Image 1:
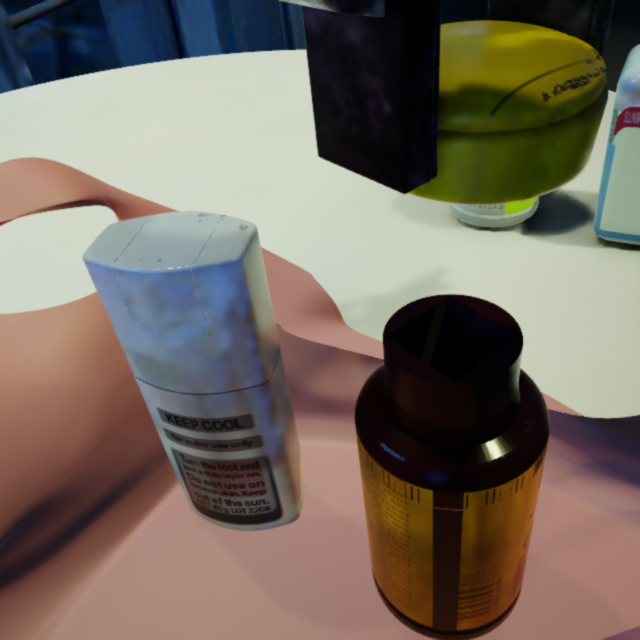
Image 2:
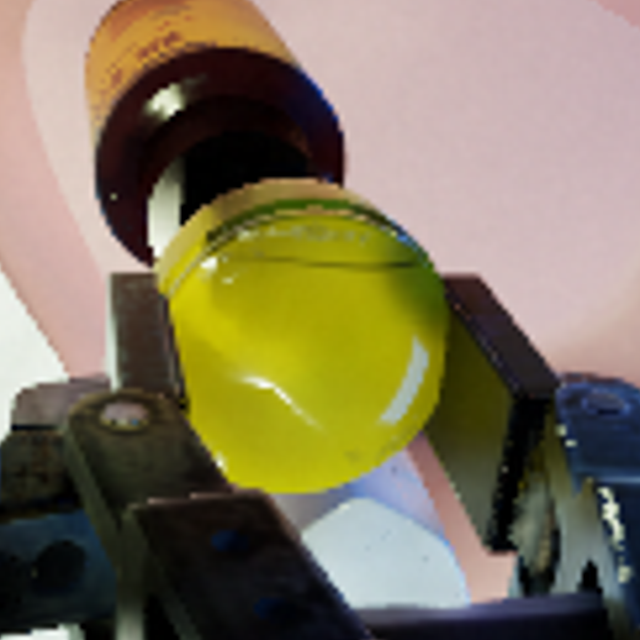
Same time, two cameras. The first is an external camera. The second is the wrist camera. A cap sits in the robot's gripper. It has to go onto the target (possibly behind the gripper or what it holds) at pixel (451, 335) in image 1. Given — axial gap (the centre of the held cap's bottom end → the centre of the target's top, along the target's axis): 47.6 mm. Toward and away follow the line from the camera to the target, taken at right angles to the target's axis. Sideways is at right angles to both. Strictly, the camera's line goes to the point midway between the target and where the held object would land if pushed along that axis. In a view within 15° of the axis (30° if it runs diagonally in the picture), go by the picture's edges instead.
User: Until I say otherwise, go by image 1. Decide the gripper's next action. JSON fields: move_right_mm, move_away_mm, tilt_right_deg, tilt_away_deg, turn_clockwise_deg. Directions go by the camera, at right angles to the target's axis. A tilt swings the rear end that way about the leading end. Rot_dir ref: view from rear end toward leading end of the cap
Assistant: {"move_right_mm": -2.8, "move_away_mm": 1.8, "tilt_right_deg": -2, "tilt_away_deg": 3, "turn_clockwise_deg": 0}
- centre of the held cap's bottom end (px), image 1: (472, 143)
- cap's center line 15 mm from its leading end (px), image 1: (479, 58)
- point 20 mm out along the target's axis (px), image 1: (453, 264)
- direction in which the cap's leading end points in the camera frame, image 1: [0.08, 0.73, 0.68]
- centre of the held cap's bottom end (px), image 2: (285, 320)
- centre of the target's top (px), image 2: (240, 219)
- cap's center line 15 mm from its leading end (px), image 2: (307, 363)
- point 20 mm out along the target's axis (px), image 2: (257, 264)
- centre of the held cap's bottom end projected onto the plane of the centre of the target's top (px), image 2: (239, 200)
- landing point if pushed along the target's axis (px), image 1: (463, 341)
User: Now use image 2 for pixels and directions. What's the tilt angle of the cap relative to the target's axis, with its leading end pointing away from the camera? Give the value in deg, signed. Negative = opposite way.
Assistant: 3.3
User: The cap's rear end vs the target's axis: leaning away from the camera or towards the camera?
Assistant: towards
